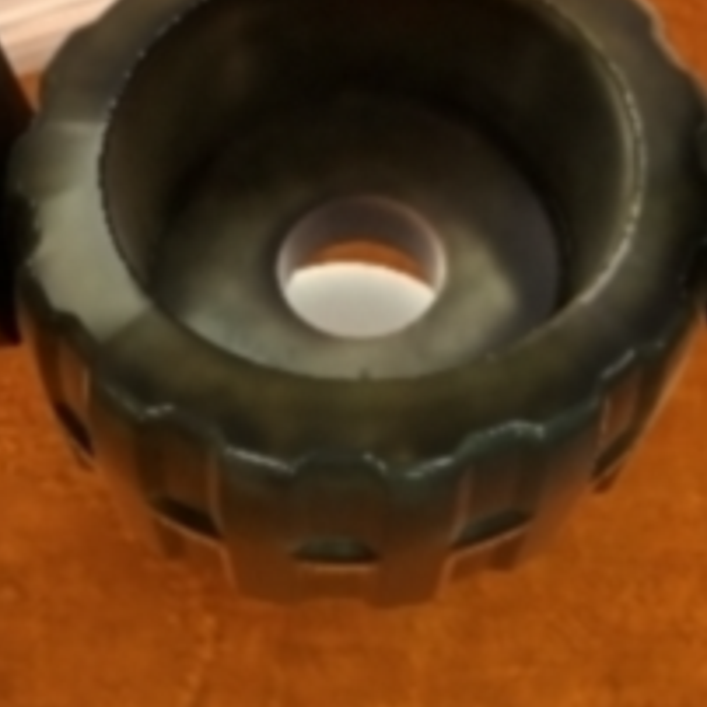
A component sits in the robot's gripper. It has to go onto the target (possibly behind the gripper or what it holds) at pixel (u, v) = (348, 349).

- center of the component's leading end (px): (357, 313)
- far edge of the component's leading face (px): (386, 68)
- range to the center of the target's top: 14.4 cm
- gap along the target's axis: 13 mm
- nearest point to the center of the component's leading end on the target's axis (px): (353, 293)
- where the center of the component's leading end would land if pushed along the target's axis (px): (352, 368)

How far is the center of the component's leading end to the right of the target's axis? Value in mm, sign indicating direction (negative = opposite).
1

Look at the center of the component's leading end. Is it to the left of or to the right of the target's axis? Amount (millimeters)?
right, 1 mm

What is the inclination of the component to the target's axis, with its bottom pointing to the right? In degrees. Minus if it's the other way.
1

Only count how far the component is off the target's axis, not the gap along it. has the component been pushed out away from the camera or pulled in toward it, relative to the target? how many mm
pulled in toward the camera, 2 mm

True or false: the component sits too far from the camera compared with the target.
False
